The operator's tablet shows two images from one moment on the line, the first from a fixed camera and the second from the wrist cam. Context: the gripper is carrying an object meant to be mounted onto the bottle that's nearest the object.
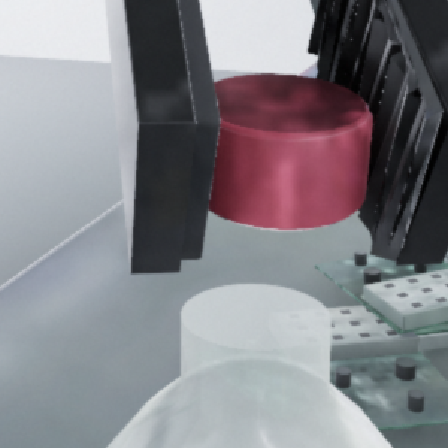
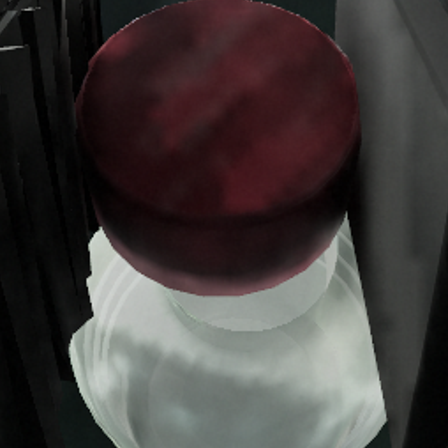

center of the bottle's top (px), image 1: (255, 314)
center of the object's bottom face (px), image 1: (276, 191)
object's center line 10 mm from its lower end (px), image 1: (280, 127)
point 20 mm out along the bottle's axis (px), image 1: (257, 182)
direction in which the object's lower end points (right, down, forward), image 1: [-0.02, 0.95, 0.31]
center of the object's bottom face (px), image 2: (221, 183)
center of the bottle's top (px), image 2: (246, 241)
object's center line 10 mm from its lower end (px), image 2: (219, 123)
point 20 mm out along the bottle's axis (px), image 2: (250, 172)
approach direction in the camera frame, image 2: [0.00, 0.41, 0.91]
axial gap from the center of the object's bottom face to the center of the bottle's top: 18 mm
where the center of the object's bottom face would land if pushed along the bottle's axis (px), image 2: (223, 245)
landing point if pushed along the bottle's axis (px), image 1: (273, 311)
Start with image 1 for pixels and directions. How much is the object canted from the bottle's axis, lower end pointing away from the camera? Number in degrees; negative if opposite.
+9
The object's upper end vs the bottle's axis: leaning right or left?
right
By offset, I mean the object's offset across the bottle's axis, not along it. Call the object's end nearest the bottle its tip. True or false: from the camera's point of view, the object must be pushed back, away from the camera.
False
